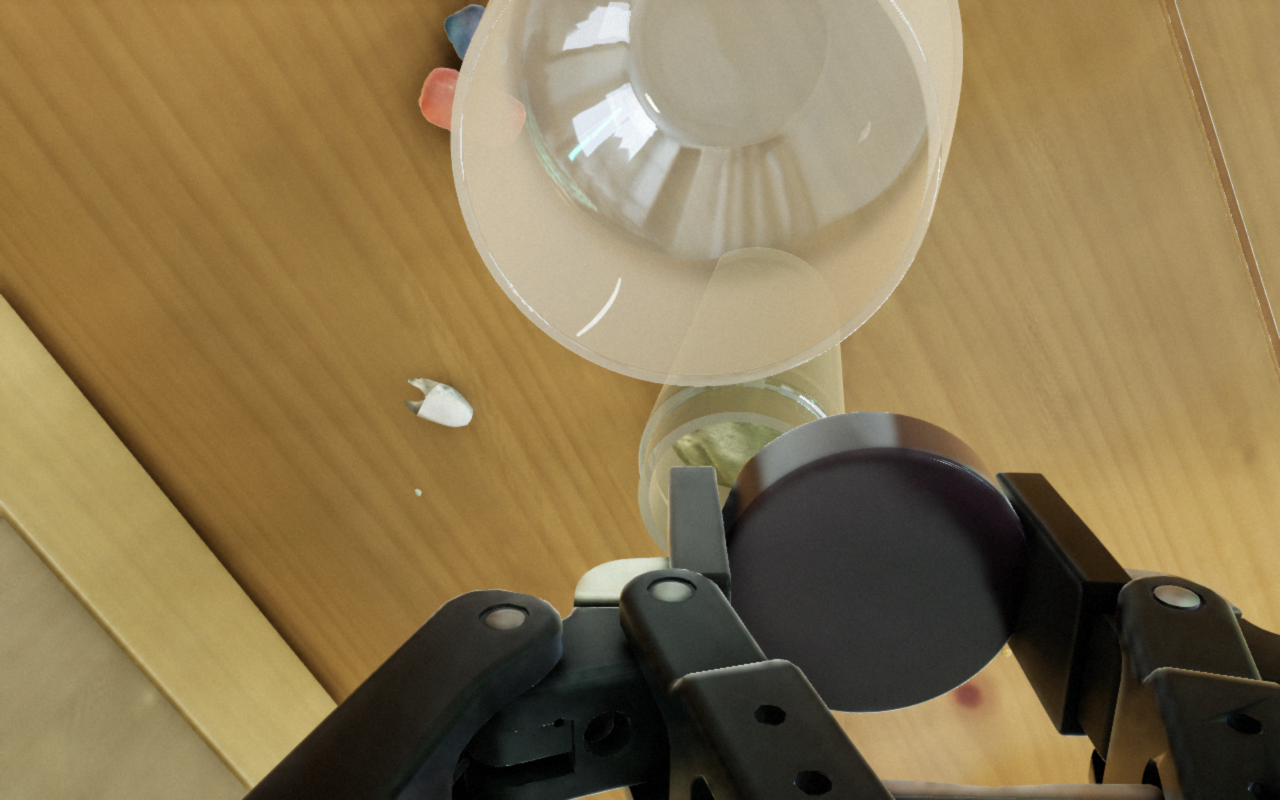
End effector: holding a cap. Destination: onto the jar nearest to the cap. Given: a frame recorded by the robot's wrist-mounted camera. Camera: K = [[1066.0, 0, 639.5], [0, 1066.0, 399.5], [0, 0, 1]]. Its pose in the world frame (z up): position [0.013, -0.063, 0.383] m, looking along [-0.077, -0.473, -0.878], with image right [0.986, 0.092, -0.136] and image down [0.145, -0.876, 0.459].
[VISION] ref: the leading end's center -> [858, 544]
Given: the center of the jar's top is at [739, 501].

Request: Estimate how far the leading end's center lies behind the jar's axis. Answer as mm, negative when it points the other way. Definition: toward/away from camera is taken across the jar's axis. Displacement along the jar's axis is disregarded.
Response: -16.3

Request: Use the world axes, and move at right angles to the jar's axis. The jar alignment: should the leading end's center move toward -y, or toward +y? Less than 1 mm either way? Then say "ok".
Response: -y

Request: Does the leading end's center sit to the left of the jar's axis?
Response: No

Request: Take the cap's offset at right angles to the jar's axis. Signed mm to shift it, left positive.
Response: 19.7 mm

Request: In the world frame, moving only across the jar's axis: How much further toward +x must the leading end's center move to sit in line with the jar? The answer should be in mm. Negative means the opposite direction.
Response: -17.3

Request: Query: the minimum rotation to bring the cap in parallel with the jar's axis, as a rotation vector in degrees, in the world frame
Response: [4, -6, 0]

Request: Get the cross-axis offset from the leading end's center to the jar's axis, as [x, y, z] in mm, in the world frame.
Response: [-17.3, -18.9, 0.0]

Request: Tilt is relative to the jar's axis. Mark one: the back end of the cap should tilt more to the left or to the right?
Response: left

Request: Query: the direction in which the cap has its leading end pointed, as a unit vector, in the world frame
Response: [-0.11, -0.07, -0.99]

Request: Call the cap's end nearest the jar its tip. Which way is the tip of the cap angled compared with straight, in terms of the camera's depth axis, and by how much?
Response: Away from the camera, 3°

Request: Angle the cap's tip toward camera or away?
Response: toward
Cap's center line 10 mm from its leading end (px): [869, 582]
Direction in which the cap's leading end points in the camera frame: [0.02, -0.41, 0.91]
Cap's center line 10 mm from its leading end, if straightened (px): [861, 585]
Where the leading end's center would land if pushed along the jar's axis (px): [849, 428]
